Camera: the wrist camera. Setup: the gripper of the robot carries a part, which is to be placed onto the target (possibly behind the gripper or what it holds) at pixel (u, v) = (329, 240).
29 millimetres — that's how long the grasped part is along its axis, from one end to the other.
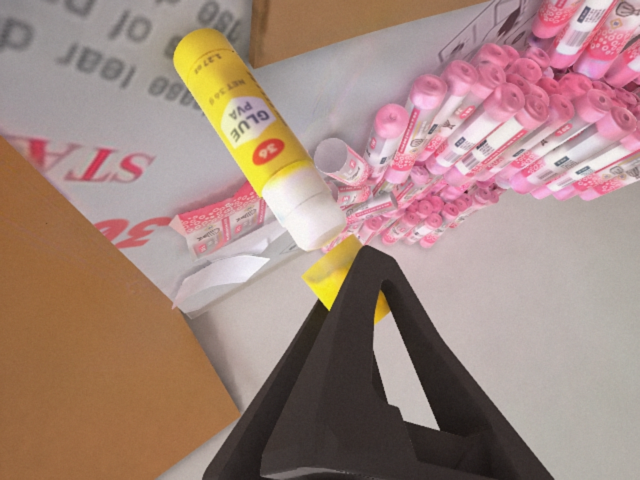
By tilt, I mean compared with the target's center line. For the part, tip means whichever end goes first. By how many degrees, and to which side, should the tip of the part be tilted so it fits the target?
5° to the right

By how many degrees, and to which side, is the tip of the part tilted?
5° to the left

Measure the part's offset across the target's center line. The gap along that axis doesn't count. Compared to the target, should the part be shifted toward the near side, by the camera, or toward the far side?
Toward the near side, 5.6 mm.

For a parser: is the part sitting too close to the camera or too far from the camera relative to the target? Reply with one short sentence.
It is too far from the camera.

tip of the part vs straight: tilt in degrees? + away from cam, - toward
-6°

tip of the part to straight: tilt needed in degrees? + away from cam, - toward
+6°

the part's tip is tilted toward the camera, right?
yes

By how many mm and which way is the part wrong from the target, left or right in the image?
3.6 mm left

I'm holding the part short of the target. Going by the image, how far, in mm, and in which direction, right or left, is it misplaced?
3.6 mm, left

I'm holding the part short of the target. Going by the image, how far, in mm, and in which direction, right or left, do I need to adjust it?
3.6 mm, right
